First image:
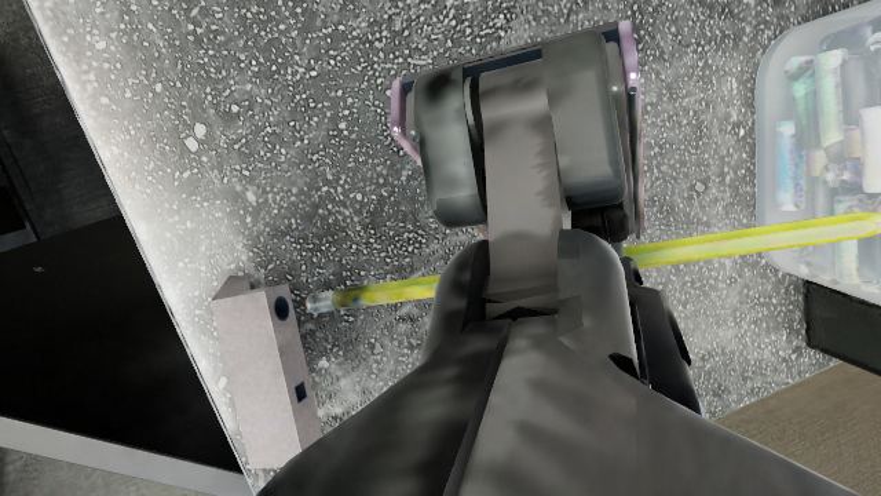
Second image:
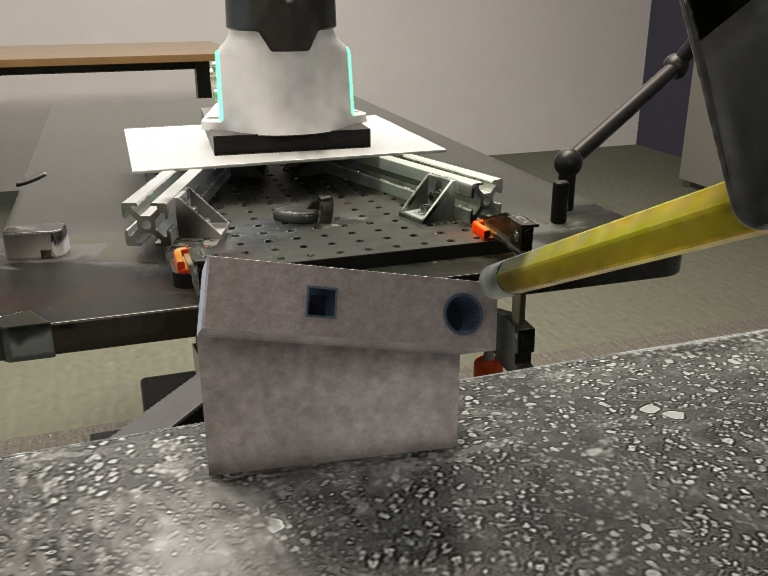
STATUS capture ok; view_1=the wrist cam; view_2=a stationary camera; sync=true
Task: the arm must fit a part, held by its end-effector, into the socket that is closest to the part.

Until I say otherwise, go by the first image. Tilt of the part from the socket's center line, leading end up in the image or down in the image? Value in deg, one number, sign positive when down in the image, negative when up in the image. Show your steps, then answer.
Leading end at [309, 305]
50 mm back along its center line: [435, 287]
If it were straight, that would be at [434, 283]
The difference has a component of 3.5 px down in the image
At about 2.87 px/mm, that's 3.5 / 2.87 = 1.2 mm
Its tail end leans asin(1.2 / 50) = 1° that way, so its leading end points up in the image
So: -1

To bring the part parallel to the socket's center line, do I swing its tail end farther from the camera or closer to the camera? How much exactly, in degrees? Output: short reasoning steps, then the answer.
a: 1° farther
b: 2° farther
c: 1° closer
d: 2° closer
Leading end at [309, 305]
50 mm back along its center line: [435, 287]
If it were straight, that would be at [434, 283]
The difference has a component of 1.2 px farther from the camera
At about 0.88 px/mm, that's 1.2 / 0.88 = 1.4 mm
Its tail end leans asin(1.4 / 50) = 2° that way, so its leading end points closer to the camera
So: d

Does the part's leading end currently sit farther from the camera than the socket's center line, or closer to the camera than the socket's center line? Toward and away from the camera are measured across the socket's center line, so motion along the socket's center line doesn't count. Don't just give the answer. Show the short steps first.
The first image: leading end at [309, 305], socket at [281, 308]
The second image: leading end at [491, 282], socket at [463, 314]
Let g be the gap along the axis, d the offset away from the first image's camera, and s the offset downward in the first image
s ≈ 0.4 mm
In the first image it looks 10.1 mm out along the axis: 0.82 g + 0.57 d = 10.1
In the second image it looks -5.1 mm across the axis (down is positive): 0.9 d - 0.43 s = -5.1
Solving: g = 16.1 mm, d = -5.5 mm
So: closer

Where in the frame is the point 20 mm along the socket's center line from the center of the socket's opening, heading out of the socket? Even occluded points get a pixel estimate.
[326, 301]

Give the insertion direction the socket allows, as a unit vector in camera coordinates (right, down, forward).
[-0.94, 0.18, 0.29]

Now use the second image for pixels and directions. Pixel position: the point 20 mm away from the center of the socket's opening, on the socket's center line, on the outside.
[496, 305]

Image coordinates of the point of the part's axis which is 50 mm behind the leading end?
[604, 248]

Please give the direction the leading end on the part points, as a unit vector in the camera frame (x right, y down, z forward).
[-0.24, 0.10, 0.97]

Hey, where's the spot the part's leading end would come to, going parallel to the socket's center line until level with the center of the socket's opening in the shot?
[465, 291]

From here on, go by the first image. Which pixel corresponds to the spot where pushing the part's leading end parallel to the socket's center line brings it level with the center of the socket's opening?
[273, 311]
